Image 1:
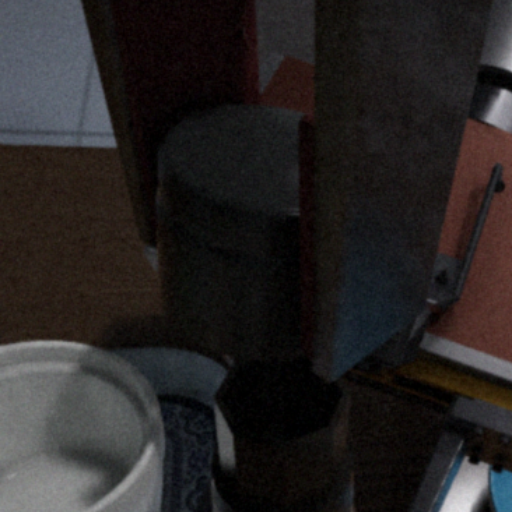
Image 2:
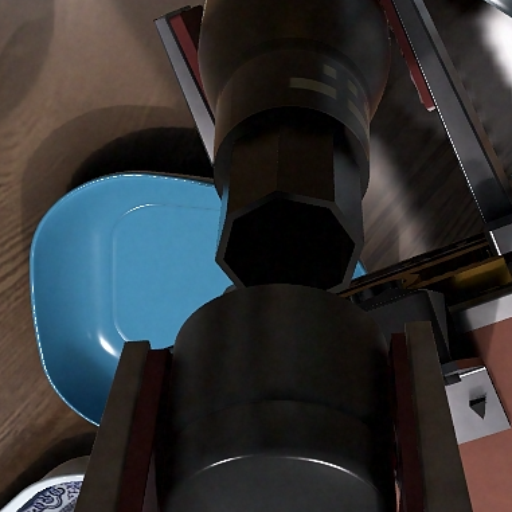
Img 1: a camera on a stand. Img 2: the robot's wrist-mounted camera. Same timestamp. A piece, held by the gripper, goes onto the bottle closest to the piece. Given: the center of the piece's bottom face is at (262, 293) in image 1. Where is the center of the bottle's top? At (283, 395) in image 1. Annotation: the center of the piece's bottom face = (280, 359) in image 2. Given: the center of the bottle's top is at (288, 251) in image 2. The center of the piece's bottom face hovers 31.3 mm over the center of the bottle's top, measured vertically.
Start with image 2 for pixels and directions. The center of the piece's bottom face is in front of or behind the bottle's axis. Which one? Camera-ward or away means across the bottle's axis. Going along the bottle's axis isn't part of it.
in front
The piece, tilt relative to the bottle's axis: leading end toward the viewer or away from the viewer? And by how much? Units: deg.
6° toward
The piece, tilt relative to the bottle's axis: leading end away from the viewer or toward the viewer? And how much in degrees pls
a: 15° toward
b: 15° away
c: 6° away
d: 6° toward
d
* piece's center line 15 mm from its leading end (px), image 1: (268, 220)
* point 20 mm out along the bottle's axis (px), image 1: (282, 326)
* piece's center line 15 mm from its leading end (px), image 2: (279, 444)
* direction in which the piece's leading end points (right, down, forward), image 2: [0.01, -0.67, 0.74]
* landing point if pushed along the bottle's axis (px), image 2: (284, 231)
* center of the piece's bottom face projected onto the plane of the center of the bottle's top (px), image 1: (266, 408)
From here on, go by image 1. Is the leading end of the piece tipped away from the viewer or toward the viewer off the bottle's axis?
toward
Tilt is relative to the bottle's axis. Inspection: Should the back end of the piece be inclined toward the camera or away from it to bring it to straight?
The back end should be inclined 4° toward the camera.
